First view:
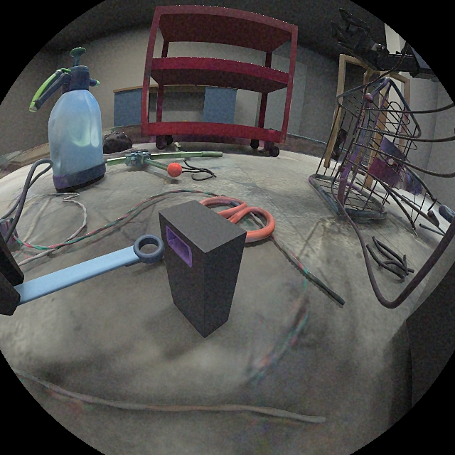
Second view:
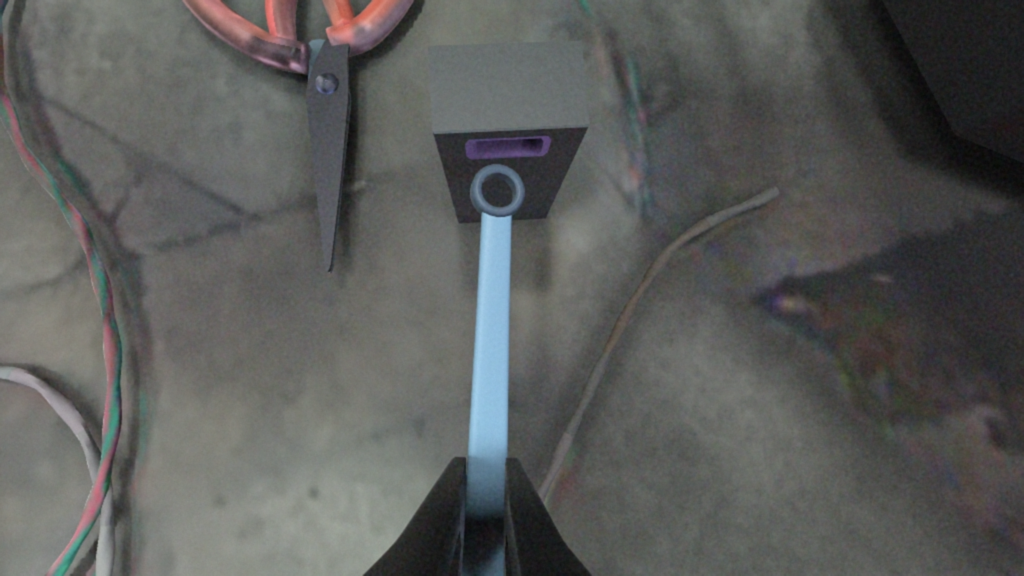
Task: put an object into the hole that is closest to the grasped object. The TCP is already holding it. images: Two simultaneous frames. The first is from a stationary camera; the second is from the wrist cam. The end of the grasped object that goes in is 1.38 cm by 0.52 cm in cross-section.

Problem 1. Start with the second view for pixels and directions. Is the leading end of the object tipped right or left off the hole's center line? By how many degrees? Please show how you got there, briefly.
Leading end at [498, 166]
50 mm back along its center line: [490, 362]
If it were straight, that would be at [512, 362]
The difference has a component of 21.9 px left
At about 4.07 px/mm, that's 21.9 / 4.07 = 5.4 mm
Its tail end leans asin(5.4 / 50) = 6° that way, so its leading end points right
So: right, 6°

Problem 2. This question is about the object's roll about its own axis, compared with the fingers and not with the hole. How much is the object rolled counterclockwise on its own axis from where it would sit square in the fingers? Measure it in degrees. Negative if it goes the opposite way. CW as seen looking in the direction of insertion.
-11

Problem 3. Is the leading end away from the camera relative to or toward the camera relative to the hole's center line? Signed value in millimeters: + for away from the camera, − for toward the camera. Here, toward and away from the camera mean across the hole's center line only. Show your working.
The second view: leading end at [498, 166], hole at [507, 148]
The first view: leading end at [163, 243], hole at [177, 245]
Let g be the gap along the axis, d the offset away from the second view's camera, and s the offset to the right in the second view
s ≈ -2.8 mm
In the second view it looks 4.3 mm out along the axis: 0.91 g + 0.42 d + 0.01 s = 4.3
In the first view it looks -3.5 mm across the axis (down is positive): 0.77 d + 0.63 s = -3.5
Solving: g = 5.8 mm, d = -2.3 mm
So: -2.3

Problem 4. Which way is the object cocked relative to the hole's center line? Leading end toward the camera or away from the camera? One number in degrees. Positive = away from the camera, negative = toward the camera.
0

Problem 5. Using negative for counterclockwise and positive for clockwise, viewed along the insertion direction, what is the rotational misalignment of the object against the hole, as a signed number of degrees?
+11°

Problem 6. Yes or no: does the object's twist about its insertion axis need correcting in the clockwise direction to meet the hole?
No
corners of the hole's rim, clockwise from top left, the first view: [167, 227], [188, 248], [189, 265], [169, 243]
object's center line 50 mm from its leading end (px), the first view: [60, 279]
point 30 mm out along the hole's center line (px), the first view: [116, 272]
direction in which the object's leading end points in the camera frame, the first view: [0.78, -0.28, 0.56]
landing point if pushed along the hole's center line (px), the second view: [496, 145]
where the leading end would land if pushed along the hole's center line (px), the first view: [174, 239]
